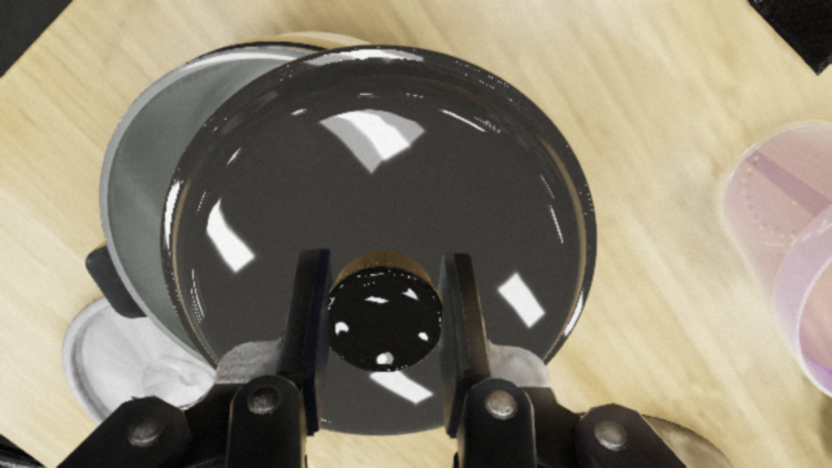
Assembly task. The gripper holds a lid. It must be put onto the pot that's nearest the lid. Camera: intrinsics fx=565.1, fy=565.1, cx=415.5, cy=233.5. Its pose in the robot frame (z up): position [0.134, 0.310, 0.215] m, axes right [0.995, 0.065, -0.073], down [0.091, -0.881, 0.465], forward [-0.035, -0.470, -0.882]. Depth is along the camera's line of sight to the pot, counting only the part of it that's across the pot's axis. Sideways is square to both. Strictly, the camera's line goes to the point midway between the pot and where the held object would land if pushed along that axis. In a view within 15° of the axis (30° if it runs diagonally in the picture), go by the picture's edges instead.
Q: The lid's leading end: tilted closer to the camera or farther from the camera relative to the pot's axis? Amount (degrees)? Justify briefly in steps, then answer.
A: Leading end at (383, 268)
20 mm back along its center line: (383, 305)
If it were straight, that would be at (373, 309)
The difference has a component of 6.6 px closer to the camera
At about 3.26 px/mm, that's 6.6 / 3.26 = 2.0 mm
Its back end leans asin(2.0 / 20) = 6° that way, so its leading end points farther from the camera
Answer: 6° farther

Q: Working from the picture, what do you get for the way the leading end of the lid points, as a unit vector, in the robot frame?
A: [-0.12, -0.07, -0.99]

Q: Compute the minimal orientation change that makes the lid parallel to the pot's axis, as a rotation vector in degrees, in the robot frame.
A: [4, -7, 0]

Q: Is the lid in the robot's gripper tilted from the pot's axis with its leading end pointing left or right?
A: left

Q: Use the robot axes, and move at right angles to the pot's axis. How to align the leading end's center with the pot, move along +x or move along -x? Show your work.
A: Move right ≈ -27.5 mm, along [0.95, -0.32, 0.00]
Move farther from the camera ≈ 16.5 mm, along [-0.32, -0.95, 0.00]
x: -27.5 × 0.95 + 16.5 × -0.32 = -31.4 mm
Answer: -x

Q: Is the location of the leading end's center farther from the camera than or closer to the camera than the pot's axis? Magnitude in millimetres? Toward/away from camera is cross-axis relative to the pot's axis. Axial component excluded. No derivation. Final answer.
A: 16.5 mm closer

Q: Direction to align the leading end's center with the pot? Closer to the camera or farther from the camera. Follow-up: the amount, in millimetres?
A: 16.5 mm farther

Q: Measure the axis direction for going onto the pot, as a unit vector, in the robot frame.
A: [0.00, 0.00, -1.00]

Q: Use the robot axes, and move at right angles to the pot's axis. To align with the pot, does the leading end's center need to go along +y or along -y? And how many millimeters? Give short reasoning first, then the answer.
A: Move right ≈ -27.5 mm, along [0.95, -0.32, 0.00]
Move farther from the camera ≈ 16.5 mm, along [-0.32, -0.95, 0.00]
y: -27.5 × -0.32 + 16.5 × -0.95 = -6.9 mm
Answer: 6.9 mm -y
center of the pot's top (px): (290, 251)
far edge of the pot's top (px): (243, 385)
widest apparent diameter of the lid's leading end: 433 px
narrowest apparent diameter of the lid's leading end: 386 px
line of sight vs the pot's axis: 34°
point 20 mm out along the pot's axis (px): (272, 285)
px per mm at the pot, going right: 3.2
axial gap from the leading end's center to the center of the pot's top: 16.2 mm
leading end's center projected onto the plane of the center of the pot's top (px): (389, 241)
